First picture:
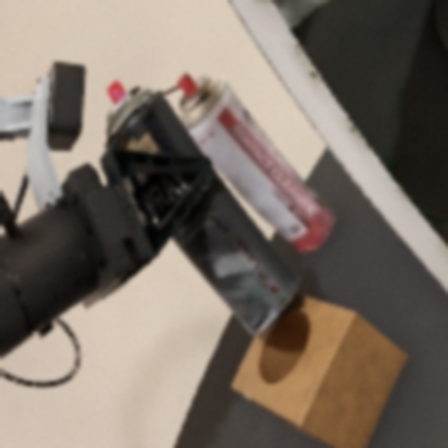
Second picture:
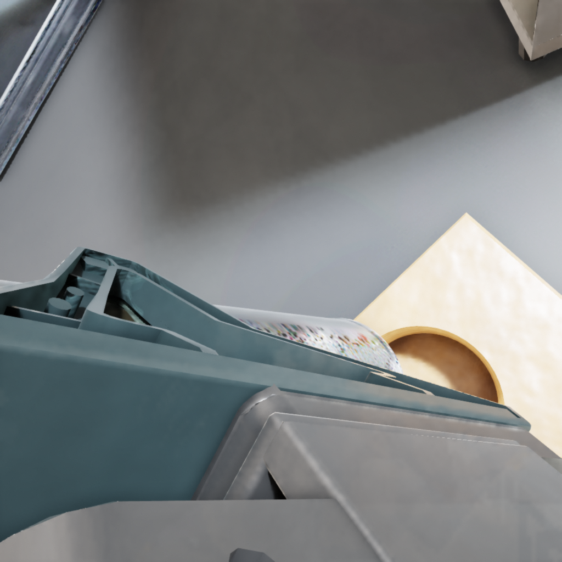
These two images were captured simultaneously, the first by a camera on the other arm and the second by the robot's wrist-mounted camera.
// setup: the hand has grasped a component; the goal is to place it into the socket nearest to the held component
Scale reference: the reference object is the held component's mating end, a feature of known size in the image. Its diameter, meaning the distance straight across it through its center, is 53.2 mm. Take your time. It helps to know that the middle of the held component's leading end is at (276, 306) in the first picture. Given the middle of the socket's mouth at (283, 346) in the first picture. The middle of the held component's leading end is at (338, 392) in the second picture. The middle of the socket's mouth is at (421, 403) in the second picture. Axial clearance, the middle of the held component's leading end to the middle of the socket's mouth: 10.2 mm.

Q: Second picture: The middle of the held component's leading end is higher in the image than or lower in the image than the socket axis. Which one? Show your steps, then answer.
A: Leading end at (338, 392), socket at (421, 403)
Gap along the axis ≈ 10.2 mm
Pushed straight in, it lands at (344, 391)
Its miss has a component of 10.7 px up in the image
Scale that way ≈ 2.82 px/mm
Offset = 10.7 / 2.82 = 3.8 mm
Answer: higher
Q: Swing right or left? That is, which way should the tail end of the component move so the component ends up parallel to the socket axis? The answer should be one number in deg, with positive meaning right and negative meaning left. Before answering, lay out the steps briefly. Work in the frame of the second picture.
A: Leading end at (338, 392)
10 mm back along its center line: (323, 394)
If it were straight, that would be at (331, 393)
The difference has a component of 9.2 px left
At about 2.9 px/mm, that's 9.2 / 2.9 = 3.2 mm
Its tail end leans asin(3.2 / 10) = 19° that way, so its leading end points right
Answer: +19
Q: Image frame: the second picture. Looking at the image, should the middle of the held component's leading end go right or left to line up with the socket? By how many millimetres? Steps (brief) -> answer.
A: Leading end at (338, 392), socket at (421, 403)
Gap along the axis ≈ 10.2 mm
Pushed straight in, it lands at (344, 391)
Its miss has a component of 76.5 px left
Scale that way ≈ 2.78 px/mm
Offset = 76.5 / 2.78 = 27.5 mm
Answer: right, 27.5 mm
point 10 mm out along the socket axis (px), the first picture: (273, 338)
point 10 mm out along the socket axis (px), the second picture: (419, 404)
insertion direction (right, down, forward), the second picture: [0.32, 0.17, 0.93]
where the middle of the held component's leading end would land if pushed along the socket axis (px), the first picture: (286, 314)
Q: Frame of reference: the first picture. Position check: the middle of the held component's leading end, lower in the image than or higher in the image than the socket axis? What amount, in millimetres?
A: higher, 18.4 mm
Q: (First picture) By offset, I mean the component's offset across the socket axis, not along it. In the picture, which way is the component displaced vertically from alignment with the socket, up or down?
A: Up
